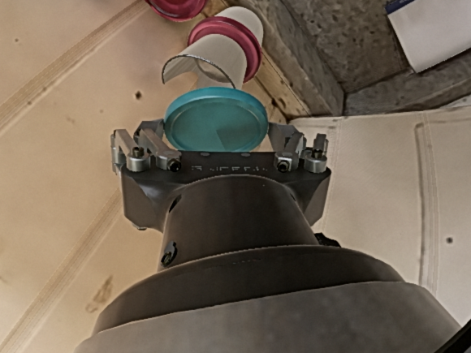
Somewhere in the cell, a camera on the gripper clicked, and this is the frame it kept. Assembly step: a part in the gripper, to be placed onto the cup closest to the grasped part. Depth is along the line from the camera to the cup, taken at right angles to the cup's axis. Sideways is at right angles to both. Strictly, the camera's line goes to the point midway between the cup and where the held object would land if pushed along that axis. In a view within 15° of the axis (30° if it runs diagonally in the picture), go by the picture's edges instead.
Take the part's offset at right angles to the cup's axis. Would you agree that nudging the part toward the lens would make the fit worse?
Yes
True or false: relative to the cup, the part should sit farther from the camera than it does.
True
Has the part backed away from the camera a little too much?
No
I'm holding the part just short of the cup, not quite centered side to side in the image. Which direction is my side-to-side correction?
Leftward.
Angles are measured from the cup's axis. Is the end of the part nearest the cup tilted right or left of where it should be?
left
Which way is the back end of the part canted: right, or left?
It's canted right.
